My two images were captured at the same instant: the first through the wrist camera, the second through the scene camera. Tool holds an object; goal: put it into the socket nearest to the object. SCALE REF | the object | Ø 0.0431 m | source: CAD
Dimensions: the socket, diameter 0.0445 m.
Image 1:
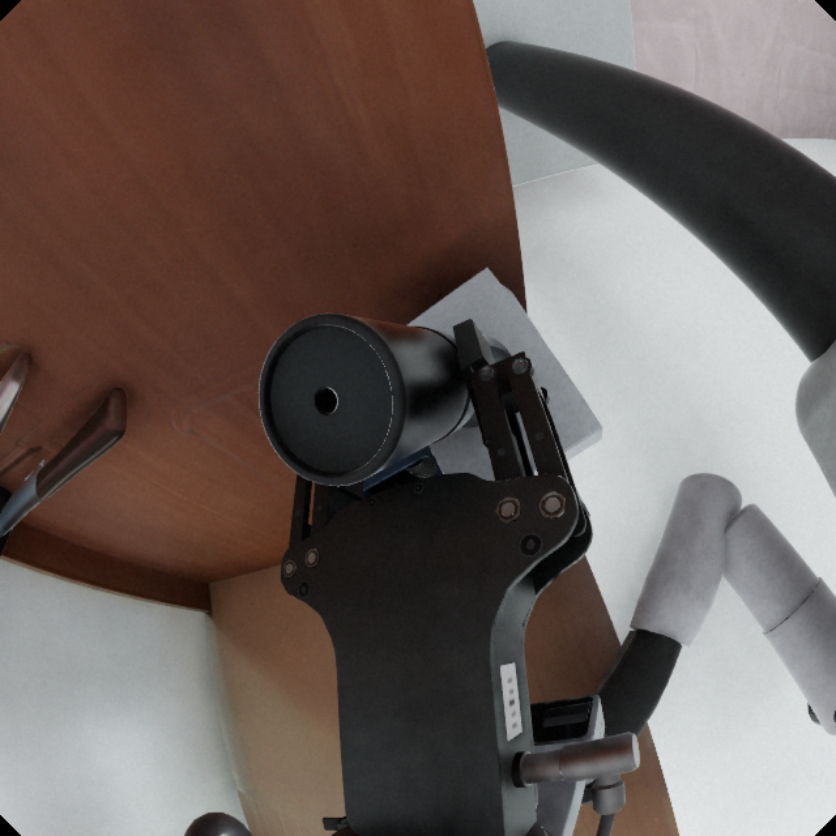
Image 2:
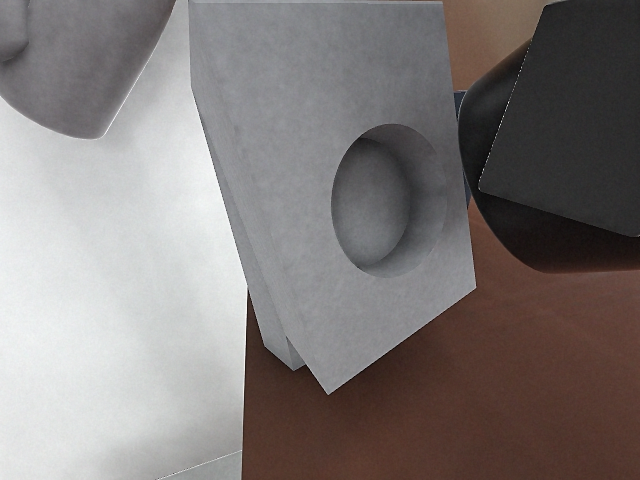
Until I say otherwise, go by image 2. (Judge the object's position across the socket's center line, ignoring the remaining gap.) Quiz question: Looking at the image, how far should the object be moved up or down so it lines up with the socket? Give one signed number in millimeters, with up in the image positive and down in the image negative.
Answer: -6.1 mm
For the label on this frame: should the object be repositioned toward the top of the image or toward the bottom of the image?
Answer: Bottom
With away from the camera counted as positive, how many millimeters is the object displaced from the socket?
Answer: 10.1 mm
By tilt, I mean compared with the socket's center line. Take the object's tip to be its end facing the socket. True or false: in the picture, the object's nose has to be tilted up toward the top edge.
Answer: True
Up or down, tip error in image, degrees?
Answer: Down 18°
